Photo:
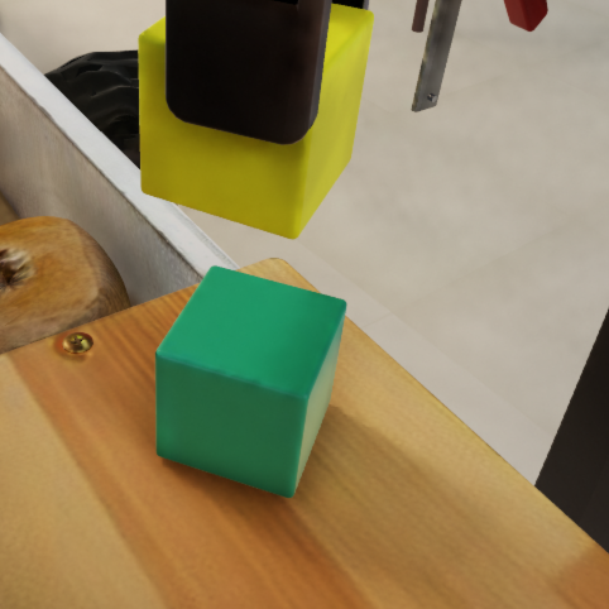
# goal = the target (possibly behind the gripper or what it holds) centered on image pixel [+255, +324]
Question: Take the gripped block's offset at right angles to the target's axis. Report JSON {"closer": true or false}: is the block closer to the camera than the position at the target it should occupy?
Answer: {"closer": false}
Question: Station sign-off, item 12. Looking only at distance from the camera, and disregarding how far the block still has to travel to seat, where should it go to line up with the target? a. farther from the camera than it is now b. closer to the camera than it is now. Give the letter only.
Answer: b
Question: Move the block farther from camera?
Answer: No
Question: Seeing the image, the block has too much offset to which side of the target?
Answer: The left
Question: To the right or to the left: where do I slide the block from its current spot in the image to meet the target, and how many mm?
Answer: To the right, 3.3 mm
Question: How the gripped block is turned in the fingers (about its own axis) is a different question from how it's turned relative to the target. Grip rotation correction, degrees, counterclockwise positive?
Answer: +5°
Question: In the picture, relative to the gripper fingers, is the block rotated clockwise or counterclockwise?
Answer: It's rotated clockwise.
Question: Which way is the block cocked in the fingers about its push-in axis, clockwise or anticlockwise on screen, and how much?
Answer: clockwise, 5°
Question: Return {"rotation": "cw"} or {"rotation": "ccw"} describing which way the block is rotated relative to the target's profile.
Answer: {"rotation": "cw"}
